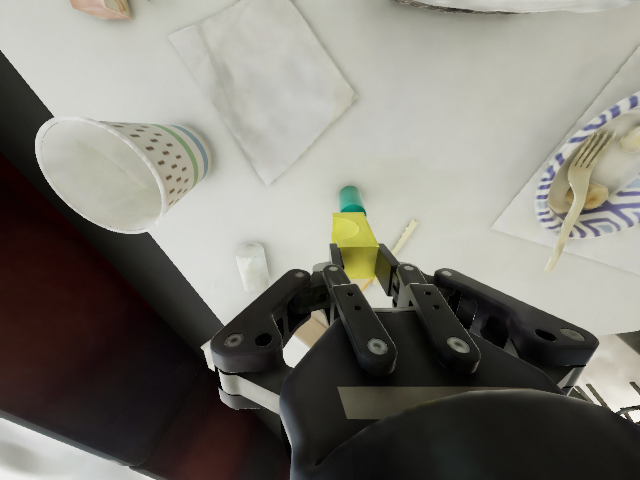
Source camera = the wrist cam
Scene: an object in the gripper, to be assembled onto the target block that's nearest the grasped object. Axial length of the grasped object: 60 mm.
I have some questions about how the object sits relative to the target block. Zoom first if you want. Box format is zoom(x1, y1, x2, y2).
zoom(280, 200, 380, 300)
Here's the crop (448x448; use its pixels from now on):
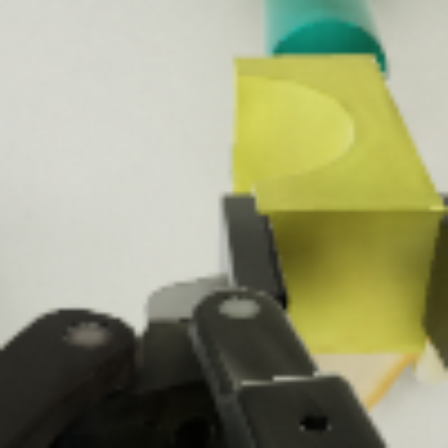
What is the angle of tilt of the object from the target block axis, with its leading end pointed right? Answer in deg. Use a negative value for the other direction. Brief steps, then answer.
Leading end at (299, 117)
50 mm back along its center line: (335, 249)
If it were straight, that would be at (315, 255)
The difference has a component of 20.7 px right
At about 5.87 px/mm, that's 20.7 / 5.87 = 3.5 mm
Its tail end leans asin(3.5 / 50) = 4° that way, so its leading end points left
Final answer: -4
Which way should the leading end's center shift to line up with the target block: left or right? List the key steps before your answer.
Leading end at (299, 117), target block at (326, 77)
Gap along the axis ≈ 19.2 mm
Pushed straight on, it lands at (294, 78)
Its miss has a component of 31.5 px left
Scale that way ≈ 4.37 px/mm
Offset = 31.5 / 4.37 = 7.2 mm
Final answer: right
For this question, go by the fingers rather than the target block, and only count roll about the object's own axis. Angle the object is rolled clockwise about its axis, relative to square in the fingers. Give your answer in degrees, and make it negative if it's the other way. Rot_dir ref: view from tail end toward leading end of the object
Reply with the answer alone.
-1
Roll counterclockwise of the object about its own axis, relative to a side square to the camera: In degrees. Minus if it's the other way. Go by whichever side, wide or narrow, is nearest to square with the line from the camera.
-17
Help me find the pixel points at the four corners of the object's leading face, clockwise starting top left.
(233, 55), (373, 53), (361, 175), (229, 177)
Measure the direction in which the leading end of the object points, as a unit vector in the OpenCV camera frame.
[-0.02, -0.51, 0.86]
